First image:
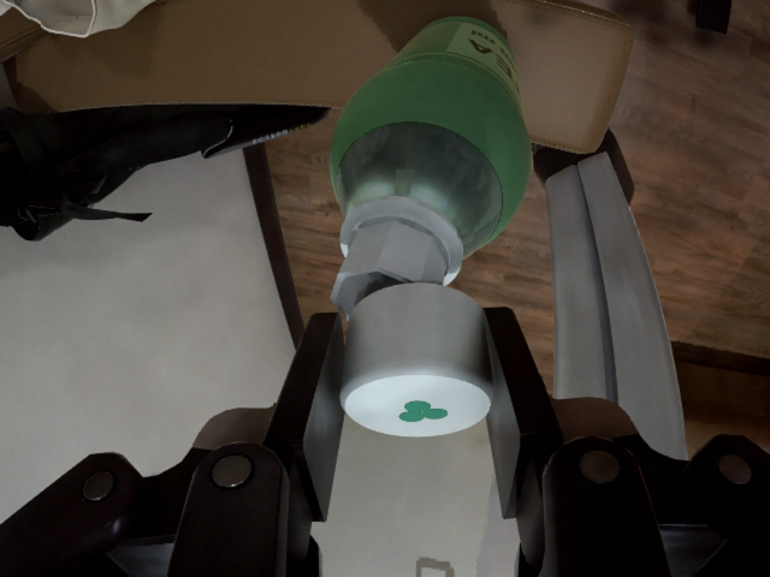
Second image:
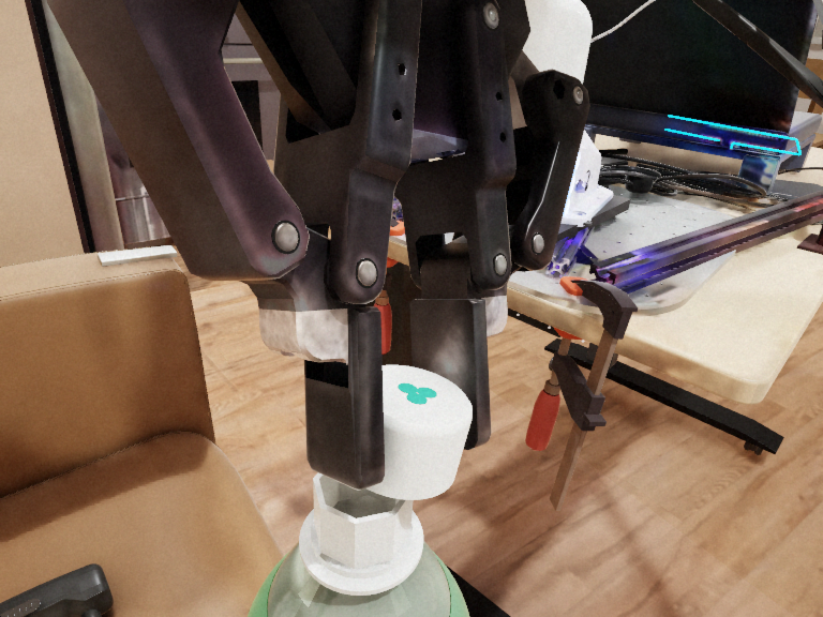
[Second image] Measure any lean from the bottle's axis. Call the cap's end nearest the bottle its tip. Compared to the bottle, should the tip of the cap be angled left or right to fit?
Right.
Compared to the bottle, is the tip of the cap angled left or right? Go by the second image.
Left.
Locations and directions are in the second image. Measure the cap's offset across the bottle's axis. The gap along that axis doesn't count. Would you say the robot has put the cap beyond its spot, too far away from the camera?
Yes
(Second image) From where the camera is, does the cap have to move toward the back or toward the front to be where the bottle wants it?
front
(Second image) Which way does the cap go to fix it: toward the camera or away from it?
Toward the camera, 4.4 mm.
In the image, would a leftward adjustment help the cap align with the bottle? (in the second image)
Yes
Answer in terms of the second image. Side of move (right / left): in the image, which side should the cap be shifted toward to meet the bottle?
Left
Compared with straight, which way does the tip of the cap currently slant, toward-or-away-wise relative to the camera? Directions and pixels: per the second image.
Toward the camera
